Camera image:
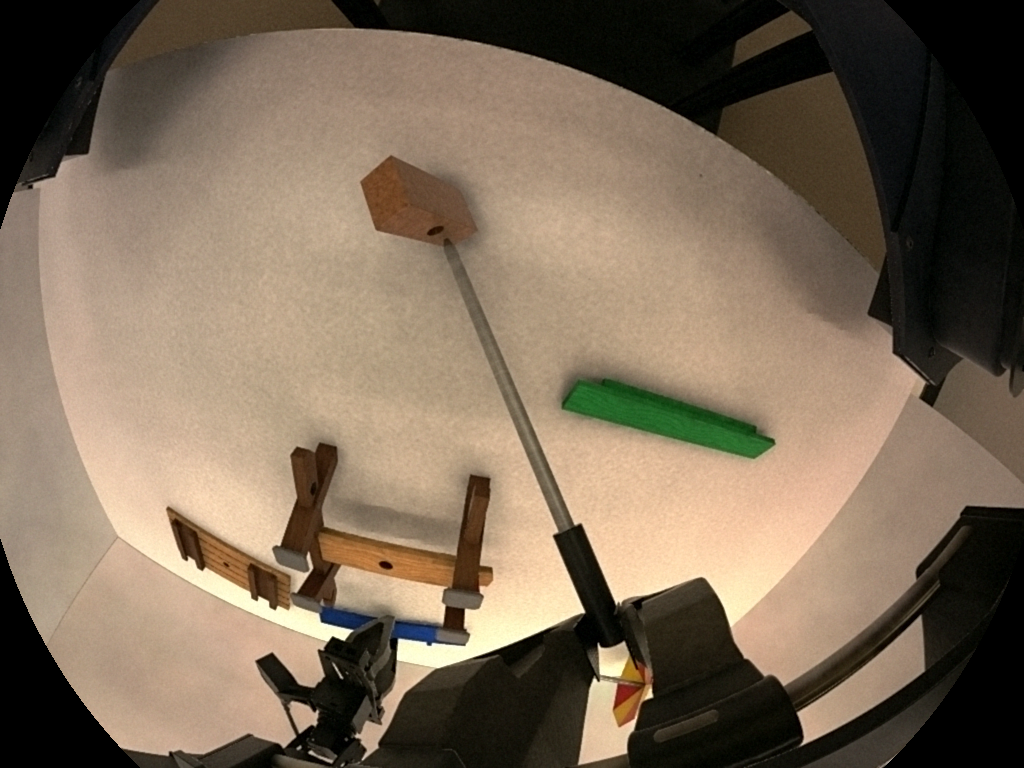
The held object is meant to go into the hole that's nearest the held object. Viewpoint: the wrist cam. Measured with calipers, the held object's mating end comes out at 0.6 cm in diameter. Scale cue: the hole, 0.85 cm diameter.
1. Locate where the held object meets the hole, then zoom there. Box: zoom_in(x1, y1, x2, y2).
zoom_in(410, 220, 510, 320)
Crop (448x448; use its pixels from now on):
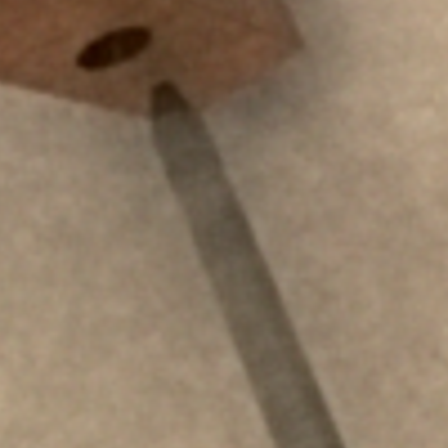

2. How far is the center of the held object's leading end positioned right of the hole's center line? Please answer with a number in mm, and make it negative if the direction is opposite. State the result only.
+3.0

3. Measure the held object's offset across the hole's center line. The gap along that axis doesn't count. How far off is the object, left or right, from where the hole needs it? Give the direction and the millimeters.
3.0 mm right

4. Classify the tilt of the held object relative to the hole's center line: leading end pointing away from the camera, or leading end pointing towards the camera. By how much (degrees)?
away, 21°

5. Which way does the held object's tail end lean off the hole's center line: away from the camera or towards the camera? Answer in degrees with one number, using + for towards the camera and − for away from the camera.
+21

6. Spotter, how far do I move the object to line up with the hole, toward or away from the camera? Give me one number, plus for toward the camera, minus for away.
+9.4 mm
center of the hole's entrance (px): (114, 48)
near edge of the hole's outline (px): (107, 32)
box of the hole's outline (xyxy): [75, 25, 152, 70]
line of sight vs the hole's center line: 64°
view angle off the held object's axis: 46°
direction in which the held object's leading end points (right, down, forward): [-0.37, -0.87, 0.34]
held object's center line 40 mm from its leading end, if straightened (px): (296, 418)
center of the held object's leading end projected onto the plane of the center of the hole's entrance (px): (154, 71)
